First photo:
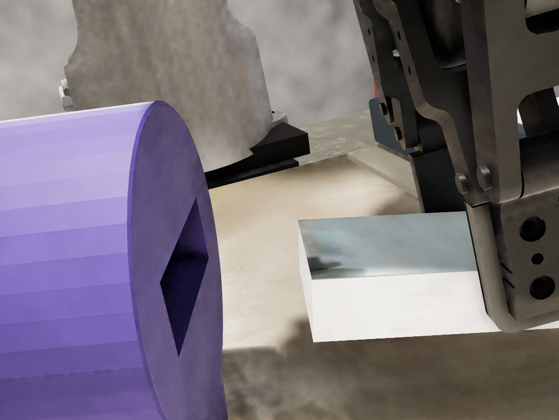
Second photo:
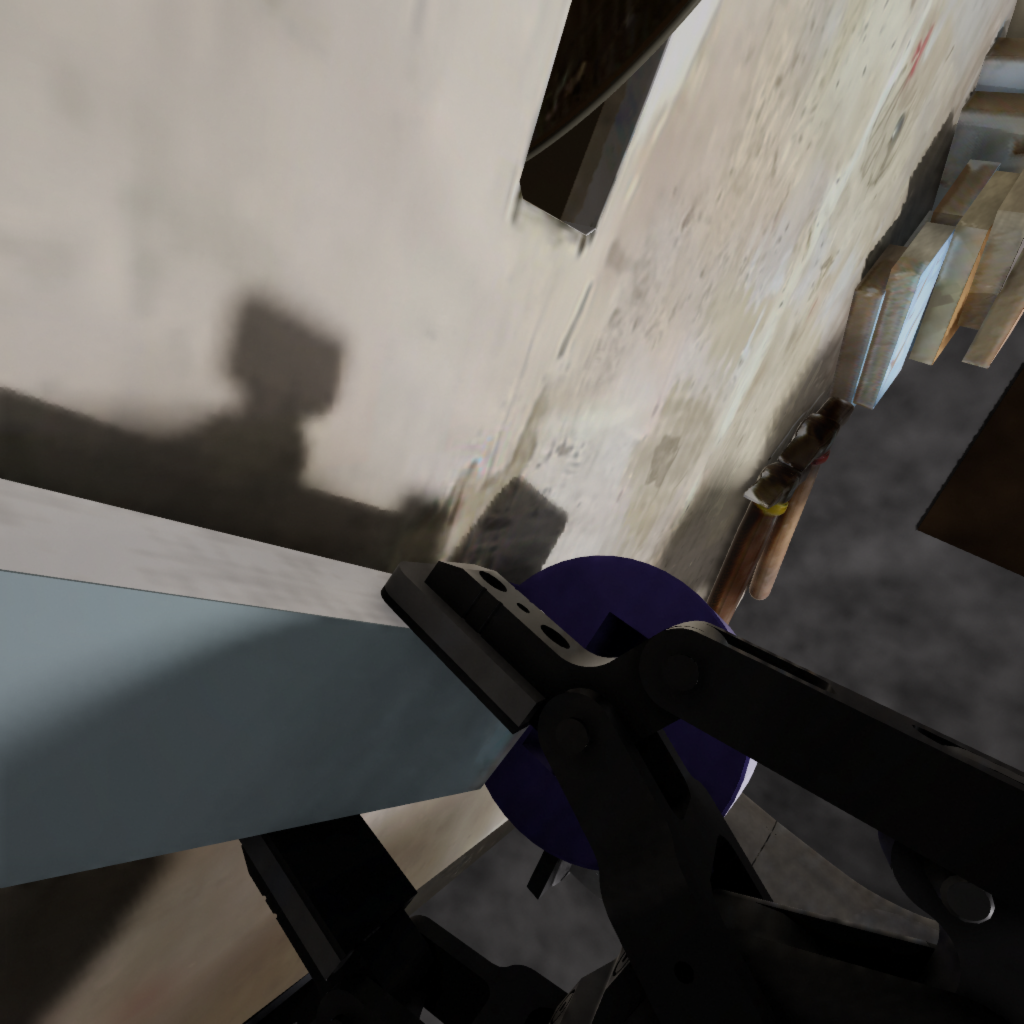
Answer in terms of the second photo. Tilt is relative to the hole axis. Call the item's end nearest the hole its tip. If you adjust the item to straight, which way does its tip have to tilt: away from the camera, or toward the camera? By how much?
Away from the camera, 7.7 degrees

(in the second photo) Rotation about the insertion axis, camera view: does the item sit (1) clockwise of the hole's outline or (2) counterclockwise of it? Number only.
1

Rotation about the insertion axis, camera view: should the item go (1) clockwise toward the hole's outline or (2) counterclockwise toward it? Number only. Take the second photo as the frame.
2

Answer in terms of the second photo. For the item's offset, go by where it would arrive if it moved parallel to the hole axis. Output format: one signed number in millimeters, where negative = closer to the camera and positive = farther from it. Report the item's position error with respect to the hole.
13

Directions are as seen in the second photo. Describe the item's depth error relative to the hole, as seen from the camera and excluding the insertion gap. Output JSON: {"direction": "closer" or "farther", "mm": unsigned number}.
{"direction": "farther", "mm": 13}
